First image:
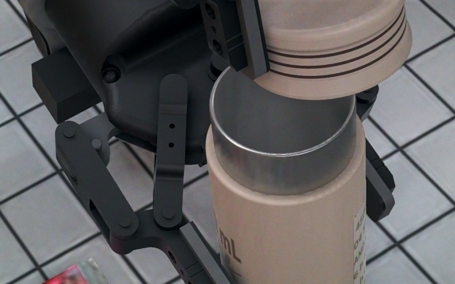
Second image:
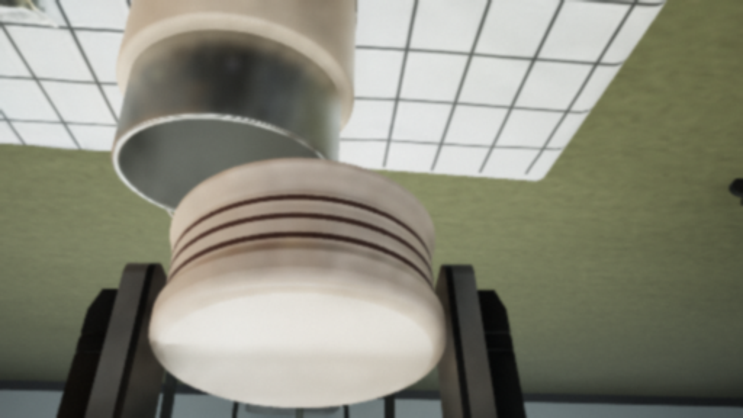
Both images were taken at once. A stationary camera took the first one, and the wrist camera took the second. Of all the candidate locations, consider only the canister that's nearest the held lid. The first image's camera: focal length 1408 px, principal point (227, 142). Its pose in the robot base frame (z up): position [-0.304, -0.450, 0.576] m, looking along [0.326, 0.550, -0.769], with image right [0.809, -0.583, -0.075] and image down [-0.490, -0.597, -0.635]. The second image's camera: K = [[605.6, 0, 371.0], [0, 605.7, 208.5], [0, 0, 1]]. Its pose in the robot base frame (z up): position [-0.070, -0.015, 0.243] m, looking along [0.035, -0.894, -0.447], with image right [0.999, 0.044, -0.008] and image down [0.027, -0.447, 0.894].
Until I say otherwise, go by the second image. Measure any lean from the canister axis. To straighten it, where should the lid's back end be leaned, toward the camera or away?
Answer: It should be leaned away from the camera.
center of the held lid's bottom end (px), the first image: (327, 47)
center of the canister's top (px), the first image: (282, 99)
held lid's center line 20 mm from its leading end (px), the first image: (320, 4)
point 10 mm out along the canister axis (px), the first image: (281, 81)
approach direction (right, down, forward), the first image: [0.08, 0.64, 0.77]
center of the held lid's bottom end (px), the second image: (305, 244)
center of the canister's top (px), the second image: (228, 179)
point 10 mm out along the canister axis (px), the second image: (223, 214)
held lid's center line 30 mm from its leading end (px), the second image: (300, 356)
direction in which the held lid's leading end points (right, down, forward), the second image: [-0.03, -0.79, 0.61]
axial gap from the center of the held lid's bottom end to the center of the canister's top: 17 mm
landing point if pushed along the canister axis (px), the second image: (309, 185)
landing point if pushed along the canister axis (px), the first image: (328, 76)
